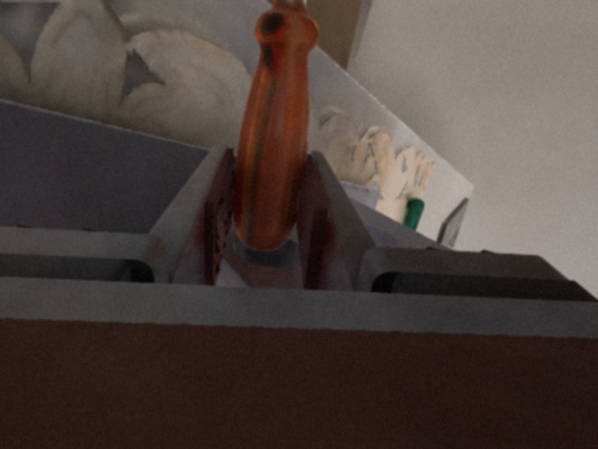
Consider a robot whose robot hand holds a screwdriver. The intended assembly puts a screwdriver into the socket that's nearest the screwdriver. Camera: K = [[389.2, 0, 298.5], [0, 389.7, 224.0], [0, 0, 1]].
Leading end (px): [261, 245]
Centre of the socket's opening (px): [270, 249]
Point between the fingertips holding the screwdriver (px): [267, 183]
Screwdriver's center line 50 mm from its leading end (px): [281, 78]
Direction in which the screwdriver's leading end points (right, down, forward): [-0.15, 0.91, 0.39]
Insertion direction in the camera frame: [-0.16, 0.92, 0.36]
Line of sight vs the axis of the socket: 64.5°
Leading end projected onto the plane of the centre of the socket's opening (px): [260, 251]
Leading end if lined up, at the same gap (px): [271, 244]
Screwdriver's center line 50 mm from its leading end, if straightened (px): [283, 78]

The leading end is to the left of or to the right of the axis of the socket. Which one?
Left

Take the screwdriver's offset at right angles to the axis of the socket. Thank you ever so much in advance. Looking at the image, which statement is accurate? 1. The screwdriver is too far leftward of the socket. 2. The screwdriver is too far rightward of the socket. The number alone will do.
1

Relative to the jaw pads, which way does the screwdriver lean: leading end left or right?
Left

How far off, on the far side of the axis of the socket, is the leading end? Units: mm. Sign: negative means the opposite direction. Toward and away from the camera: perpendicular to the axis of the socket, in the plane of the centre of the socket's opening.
-1.8

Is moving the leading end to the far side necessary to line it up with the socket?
Yes

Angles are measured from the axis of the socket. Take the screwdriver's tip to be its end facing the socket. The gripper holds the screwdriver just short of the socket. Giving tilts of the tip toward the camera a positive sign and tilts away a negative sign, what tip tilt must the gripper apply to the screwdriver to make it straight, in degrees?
+2.0°
